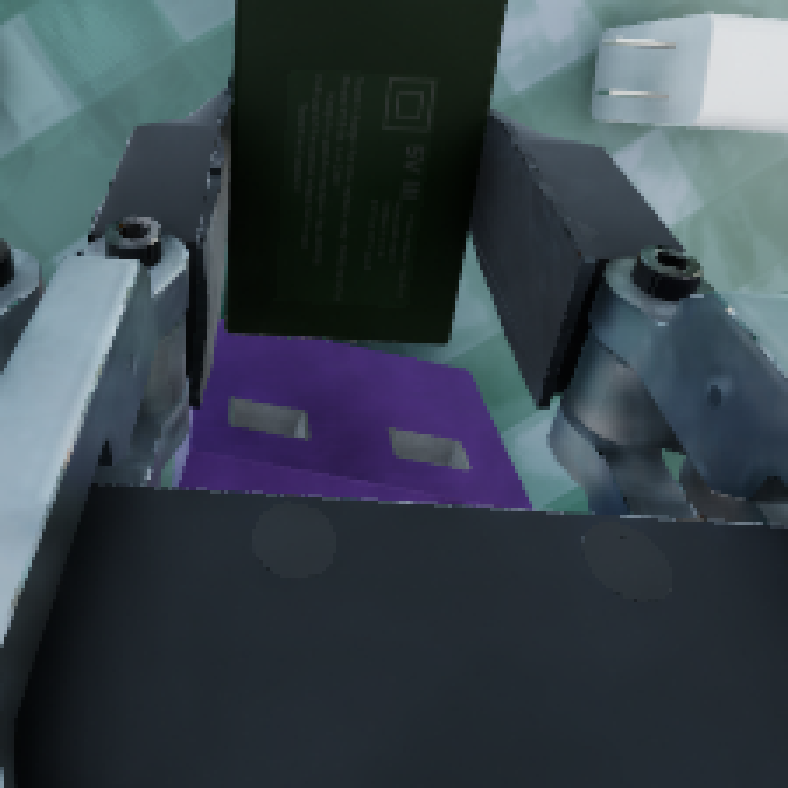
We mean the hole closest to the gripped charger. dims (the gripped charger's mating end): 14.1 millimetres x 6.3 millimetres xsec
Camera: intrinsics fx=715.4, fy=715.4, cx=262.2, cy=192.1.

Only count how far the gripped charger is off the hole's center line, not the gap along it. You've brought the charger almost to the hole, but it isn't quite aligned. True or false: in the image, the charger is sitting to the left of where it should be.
False
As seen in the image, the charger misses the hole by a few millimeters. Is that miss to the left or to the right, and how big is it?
To the right, 4.2 mm
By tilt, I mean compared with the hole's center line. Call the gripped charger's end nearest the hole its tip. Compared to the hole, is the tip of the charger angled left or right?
Right.
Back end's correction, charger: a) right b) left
a
